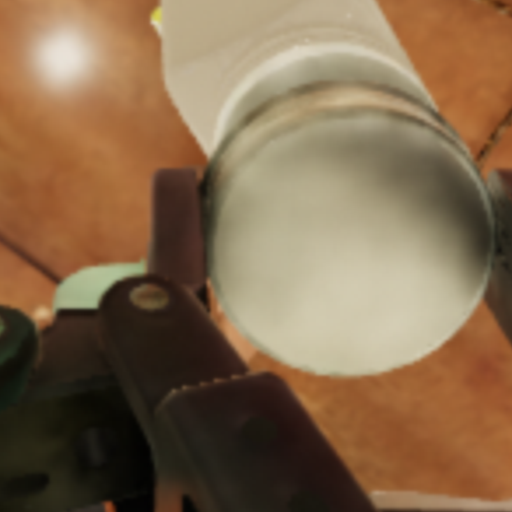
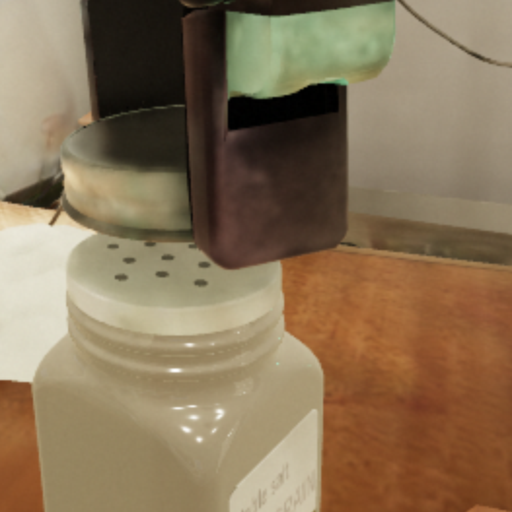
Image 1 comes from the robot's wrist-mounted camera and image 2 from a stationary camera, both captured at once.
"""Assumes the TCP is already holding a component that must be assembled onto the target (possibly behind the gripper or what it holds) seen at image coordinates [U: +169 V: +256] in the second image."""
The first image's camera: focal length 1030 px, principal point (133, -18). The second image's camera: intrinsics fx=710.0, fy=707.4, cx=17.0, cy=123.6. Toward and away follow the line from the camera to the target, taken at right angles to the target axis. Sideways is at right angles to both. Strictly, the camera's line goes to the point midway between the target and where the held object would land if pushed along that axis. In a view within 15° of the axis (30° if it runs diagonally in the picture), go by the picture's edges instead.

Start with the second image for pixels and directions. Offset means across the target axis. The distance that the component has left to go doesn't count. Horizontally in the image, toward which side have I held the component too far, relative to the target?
The right.
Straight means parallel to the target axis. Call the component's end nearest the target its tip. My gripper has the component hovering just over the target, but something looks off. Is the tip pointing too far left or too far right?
Too far right.
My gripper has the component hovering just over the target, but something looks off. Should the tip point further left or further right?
Further left.
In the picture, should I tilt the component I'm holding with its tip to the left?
Yes
